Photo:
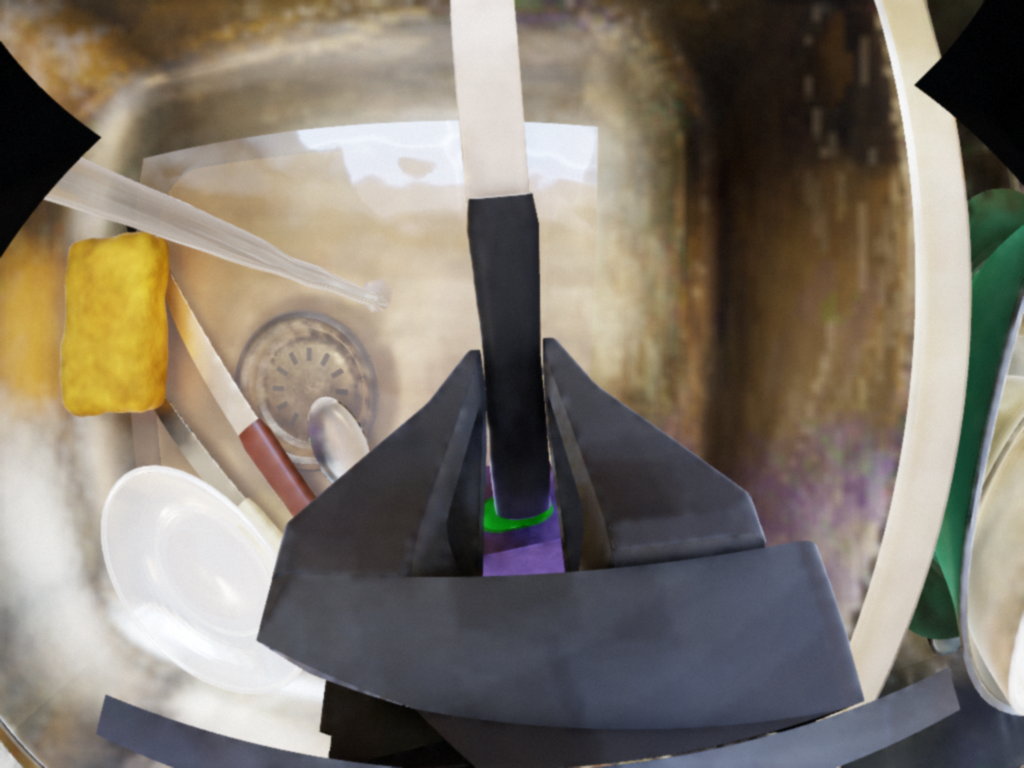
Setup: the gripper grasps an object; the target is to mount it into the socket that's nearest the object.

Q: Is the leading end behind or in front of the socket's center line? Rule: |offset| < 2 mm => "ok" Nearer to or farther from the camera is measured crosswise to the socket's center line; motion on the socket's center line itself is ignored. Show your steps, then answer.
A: Leading end at (523, 512), socket at (513, 510)
Gap along the axis ≈ 1.8 mm
Pushed straight in, it lands at (523, 516)
Its miss has a component of 8.0 px toward the viewer
Scale that way ≈ 2.15 px/mm
Offset = 8.0 / 2.15 = 3.7 mm
Final answer: In front
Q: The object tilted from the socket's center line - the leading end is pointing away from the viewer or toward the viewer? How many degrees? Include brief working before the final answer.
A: Leading end at (523, 512)
50 mm back along its center line: (513, 373)
If it were straight, that would be at (496, 372)
The difference has a component of 3.5 px toward the viewer
At about 1.8 px/mm, that's 3.5 / 1.8 = 1.9 mm
Its tail end leans asin(1.9 / 50) = 2° that way, so its leading end points away from the viewer
Final answer: Away, 2°
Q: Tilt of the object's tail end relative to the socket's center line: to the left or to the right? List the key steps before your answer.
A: Leading end at (523, 512)
50 mm back along its center line: (513, 373)
If it were straight, that would be at (496, 372)
The difference has a component of 16.2 px to the right
At about 3.91 px/mm, that's 16.2 / 3.91 = 4.1 mm
Its tail end leans asin(4.1 / 50) = 5° that way, so its leading end points to the left
Final answer: Right
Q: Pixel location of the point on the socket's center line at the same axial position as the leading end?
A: (513, 506)
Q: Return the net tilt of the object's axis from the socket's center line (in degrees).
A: 5°
